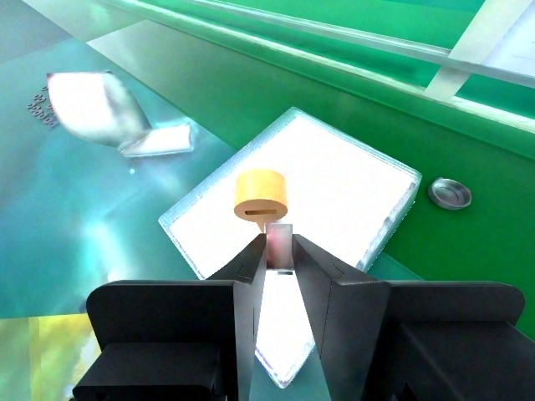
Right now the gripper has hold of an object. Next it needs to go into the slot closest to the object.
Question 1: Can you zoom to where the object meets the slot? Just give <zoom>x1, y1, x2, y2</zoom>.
<zoom>230, 190, 340, 300</zoom>
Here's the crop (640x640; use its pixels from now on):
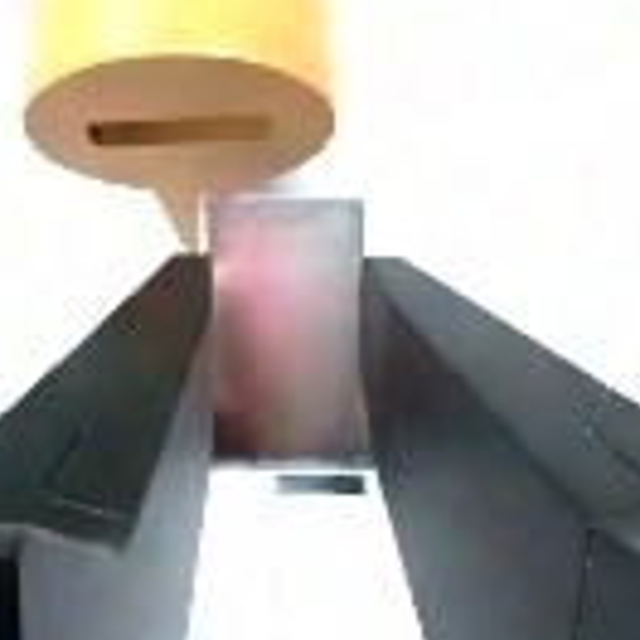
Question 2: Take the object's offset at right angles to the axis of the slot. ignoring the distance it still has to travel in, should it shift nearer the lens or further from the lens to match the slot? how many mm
nearer the lens, 2.9 mm
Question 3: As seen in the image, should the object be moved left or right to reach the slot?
Left
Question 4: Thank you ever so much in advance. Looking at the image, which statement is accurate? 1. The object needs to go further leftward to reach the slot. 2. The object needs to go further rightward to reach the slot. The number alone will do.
1
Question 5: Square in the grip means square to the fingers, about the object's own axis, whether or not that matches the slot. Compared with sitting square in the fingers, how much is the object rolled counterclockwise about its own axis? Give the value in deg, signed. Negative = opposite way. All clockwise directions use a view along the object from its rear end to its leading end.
2
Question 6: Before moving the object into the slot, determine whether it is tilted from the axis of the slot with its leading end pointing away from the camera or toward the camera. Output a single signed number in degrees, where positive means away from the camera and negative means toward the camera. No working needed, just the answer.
-5
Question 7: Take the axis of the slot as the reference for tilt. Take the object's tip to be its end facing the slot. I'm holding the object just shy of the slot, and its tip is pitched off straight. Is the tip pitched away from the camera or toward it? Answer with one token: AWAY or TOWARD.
TOWARD
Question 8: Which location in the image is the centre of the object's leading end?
(280, 198)
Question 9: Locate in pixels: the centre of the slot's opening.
(180, 131)
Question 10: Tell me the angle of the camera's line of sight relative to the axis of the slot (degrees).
64 degrees
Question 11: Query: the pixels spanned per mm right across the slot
8.8
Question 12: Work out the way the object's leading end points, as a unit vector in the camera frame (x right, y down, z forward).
[0.00, -0.91, 0.41]
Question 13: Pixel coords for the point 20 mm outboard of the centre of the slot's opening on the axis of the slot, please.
(179, 305)
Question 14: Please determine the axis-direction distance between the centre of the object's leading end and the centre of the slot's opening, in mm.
7.3 mm
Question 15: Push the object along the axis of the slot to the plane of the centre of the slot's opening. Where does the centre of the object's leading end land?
(277, 140)
